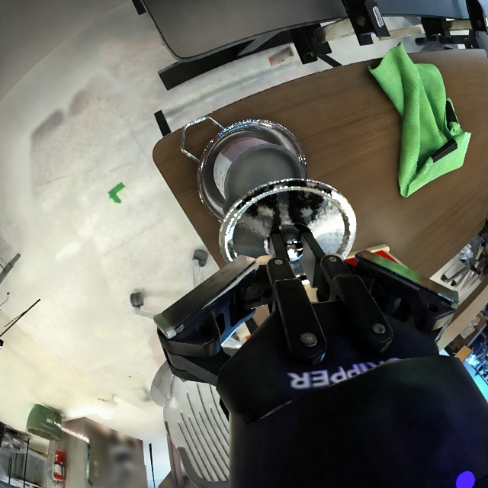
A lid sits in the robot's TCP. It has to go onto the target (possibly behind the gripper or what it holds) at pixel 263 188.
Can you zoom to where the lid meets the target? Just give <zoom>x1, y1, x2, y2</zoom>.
<zoom>150, 80, 390, 320</zoom>
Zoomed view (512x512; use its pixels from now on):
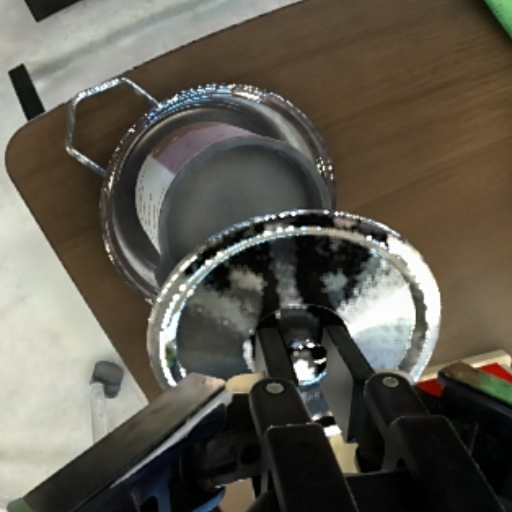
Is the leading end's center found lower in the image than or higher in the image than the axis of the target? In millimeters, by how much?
28.7 mm lower
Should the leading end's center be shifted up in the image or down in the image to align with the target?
up
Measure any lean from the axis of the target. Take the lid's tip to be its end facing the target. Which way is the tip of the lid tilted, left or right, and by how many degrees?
Right, 14 degrees
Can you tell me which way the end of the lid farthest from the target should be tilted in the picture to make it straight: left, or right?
Right
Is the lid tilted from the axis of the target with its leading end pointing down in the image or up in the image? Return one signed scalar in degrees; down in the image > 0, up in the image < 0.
-12
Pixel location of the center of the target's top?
(243, 231)
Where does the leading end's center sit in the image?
(297, 340)
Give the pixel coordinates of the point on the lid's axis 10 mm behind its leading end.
(302, 360)
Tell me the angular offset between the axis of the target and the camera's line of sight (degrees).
26
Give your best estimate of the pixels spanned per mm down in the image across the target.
2.7
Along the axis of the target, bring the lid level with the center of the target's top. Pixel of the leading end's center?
(264, 302)
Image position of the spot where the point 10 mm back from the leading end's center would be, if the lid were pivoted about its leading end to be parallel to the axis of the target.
(310, 355)
